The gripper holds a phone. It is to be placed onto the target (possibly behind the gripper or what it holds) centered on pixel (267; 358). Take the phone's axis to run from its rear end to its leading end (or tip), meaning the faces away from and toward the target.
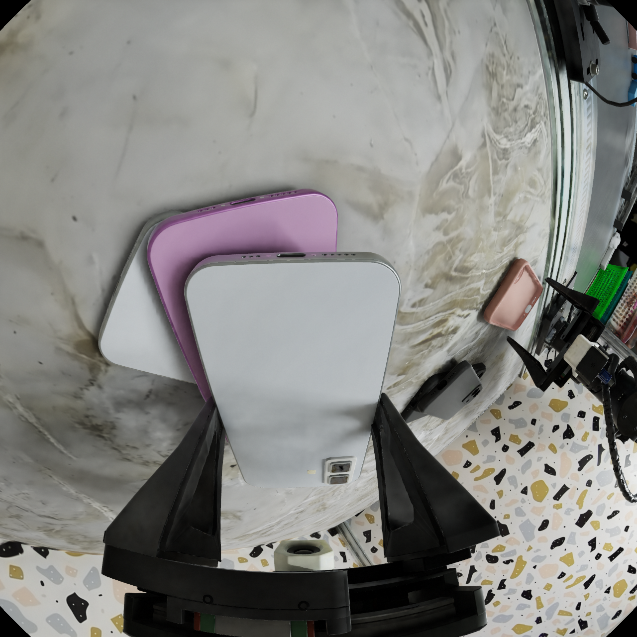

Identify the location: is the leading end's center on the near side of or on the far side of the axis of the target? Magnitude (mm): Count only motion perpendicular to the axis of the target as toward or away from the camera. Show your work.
Leading end at (297, 407), target at (267, 358)
Gap along the axis ≈ 23.3 mm
Pushed straight on, it lands at (278, 372)
Its miss has a component of 17.3 px to the far side
Scale that way ≈ 1.29 px/mm
Offset = 17.3 / 1.29 = 13.4 mm
Final answer: 13.4 mm to the far side
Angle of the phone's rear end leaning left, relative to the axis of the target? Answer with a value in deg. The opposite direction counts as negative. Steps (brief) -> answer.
Leading end at (297, 407)
10 mm back along its center line: (298, 424)
If it were straight, that would be at (307, 423)
The difference has a component of 8.1 px left
At about 2.26 px/mm, that's 8.1 / 2.26 = 3.6 mm
Its rear end leans asin(3.6 / 10) = 21° that way, so its leading end points right
Final answer: 21
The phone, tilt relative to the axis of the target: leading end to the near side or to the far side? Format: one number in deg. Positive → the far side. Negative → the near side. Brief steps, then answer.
Leading end at (297, 407)
10 mm back along its center line: (298, 424)
If it were straight, that would be at (307, 423)
The difference has a component of 2.2 px to the near side
At about 1.01 px/mm, that's 2.2 / 1.01 = 2.2 mm
Its rear end leans asin(2.2 / 10) = 13° that way, so its leading end points to the far side
Final answer: 13
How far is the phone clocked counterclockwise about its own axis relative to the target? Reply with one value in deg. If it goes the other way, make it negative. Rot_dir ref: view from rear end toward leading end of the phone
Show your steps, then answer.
Across its leading end, its midline runs from (221, 407) to (373, 402)
Matched to the target, that would run from (222, 409) to (374, 400)
So it's rolled about 3° clockwise
Final answer: -3
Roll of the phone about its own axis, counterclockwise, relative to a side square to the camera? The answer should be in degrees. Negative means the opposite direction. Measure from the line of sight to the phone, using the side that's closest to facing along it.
1
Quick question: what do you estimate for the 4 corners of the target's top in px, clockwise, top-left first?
(137, 231), (340, 188), (329, 410), (231, 450)
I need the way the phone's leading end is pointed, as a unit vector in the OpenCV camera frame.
[-0.07, -0.54, 0.84]
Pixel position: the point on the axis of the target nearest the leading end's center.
(287, 394)
